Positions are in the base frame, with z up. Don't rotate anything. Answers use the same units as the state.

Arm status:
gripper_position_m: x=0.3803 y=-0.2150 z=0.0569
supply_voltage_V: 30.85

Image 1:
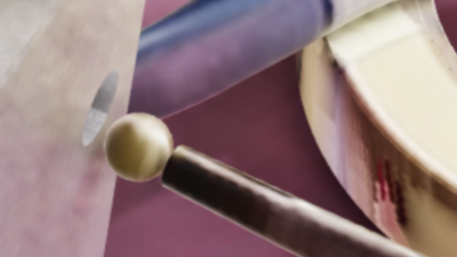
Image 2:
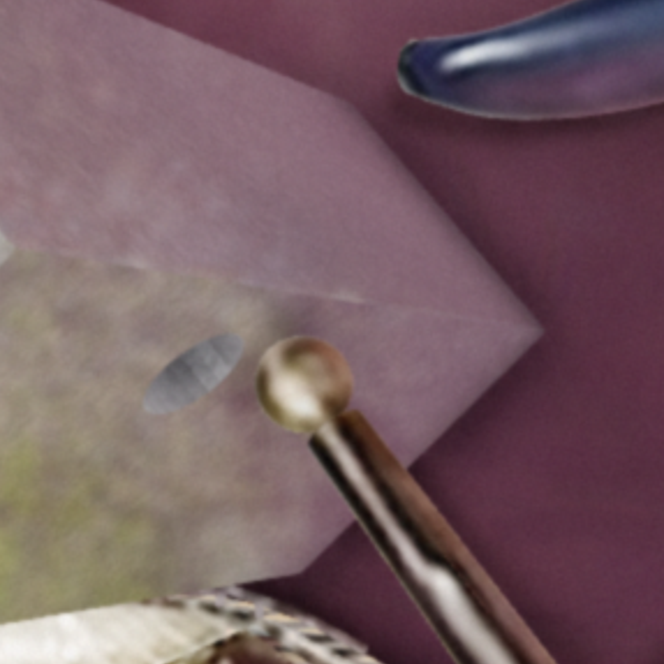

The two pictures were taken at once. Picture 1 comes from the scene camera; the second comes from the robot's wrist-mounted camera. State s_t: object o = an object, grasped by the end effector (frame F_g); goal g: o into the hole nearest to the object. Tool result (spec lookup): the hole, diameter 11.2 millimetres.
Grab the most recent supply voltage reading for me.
30.85 V
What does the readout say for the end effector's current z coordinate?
0.0569 m
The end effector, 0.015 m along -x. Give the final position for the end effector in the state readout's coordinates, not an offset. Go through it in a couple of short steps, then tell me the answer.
Now at x=0.3803 y=-0.2150 z=0.0569
Move by x=-0.0150 y=0.0000 z=0.0000
x: 0.3803 - 0.0150 = 0.3653
y: -0.2150 + 0.0000 = -0.2150
z: 0.0569 + 0.0000 = 0.0569
So: x=0.3653 y=-0.2150 z=0.0569
